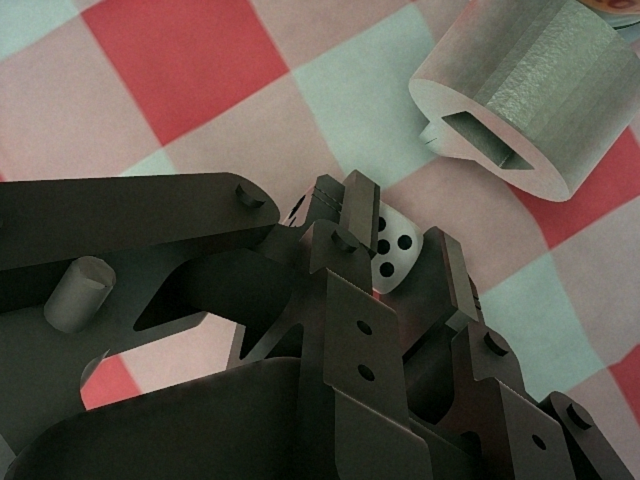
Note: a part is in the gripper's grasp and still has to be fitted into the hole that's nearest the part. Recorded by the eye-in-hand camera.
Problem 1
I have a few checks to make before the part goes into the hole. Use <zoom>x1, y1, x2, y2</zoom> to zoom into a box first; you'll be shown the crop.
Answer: <zoom>340, 50, 630, 340</zoom>
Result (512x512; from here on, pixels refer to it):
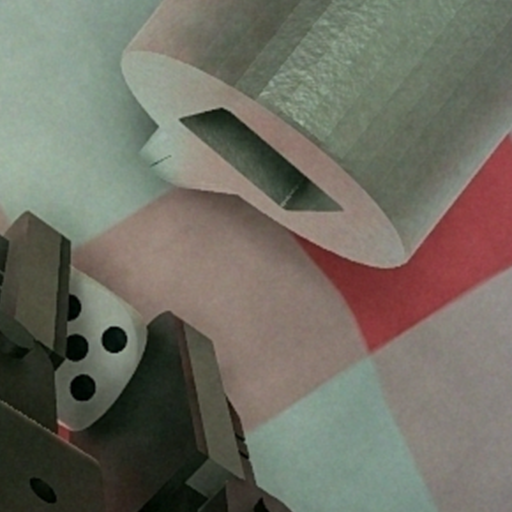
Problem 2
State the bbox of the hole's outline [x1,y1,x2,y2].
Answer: [176, 106, 347, 211]
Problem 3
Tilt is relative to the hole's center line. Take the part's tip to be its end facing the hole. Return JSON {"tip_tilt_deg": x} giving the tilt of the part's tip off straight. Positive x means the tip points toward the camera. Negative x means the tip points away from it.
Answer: {"tip_tilt_deg": -3}
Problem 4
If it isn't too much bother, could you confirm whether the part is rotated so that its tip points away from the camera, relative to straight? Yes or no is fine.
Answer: Yes
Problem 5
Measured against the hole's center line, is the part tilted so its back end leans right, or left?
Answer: right
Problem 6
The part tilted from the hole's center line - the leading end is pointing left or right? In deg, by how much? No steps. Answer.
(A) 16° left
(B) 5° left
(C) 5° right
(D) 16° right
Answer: B
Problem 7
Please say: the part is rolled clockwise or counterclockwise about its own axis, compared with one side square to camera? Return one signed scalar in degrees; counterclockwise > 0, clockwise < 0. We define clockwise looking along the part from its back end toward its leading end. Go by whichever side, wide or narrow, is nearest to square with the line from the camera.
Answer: -14
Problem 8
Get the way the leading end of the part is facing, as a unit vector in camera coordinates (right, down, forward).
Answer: [0.55, -0.83, 0.06]
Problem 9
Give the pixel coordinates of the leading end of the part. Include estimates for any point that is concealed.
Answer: [93, 289]
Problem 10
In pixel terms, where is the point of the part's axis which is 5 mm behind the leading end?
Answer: [73, 320]
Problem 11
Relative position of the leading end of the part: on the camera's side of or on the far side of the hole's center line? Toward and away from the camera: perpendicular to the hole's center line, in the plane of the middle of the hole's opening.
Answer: far side
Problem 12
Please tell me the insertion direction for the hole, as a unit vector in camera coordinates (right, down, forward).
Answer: [0.62, -0.79, -0.01]
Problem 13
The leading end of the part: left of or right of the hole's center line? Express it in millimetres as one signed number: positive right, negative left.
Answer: -6.5
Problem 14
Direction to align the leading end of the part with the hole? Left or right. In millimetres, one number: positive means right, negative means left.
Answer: 6.5
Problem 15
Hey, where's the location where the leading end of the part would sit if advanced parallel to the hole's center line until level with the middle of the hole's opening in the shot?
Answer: [201, 151]
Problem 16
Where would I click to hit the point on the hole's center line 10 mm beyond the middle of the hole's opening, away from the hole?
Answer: [207, 226]
